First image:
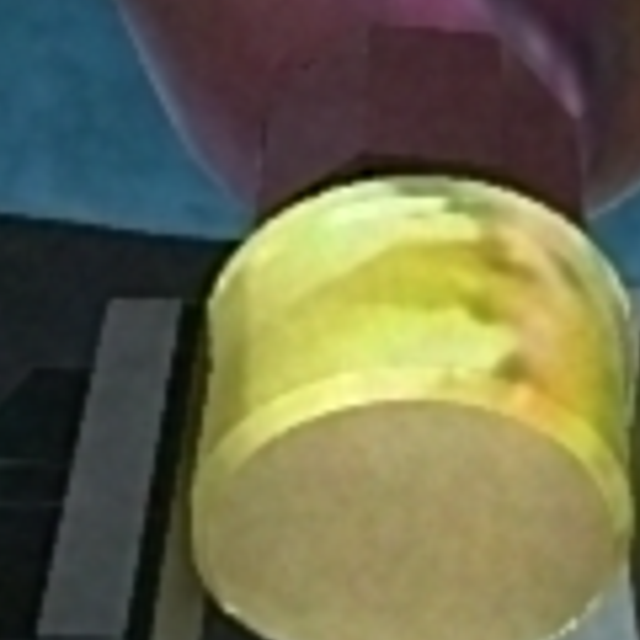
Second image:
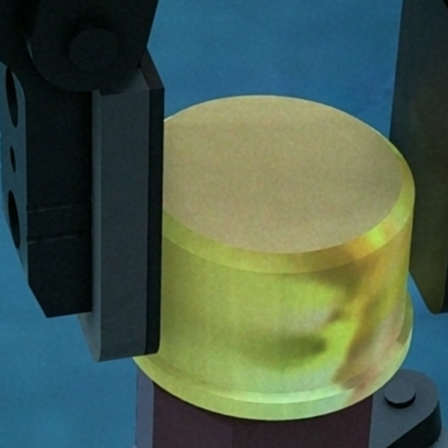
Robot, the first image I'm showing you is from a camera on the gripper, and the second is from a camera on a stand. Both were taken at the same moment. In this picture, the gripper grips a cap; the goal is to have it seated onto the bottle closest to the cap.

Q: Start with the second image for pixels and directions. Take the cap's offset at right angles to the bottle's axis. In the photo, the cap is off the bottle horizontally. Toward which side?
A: The right side
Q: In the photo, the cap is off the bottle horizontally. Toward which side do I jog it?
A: The left side
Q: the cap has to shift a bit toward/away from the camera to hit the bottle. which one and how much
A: away, 1.4 mm
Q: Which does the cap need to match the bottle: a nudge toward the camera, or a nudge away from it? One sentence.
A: It needs a nudge away from the camera.
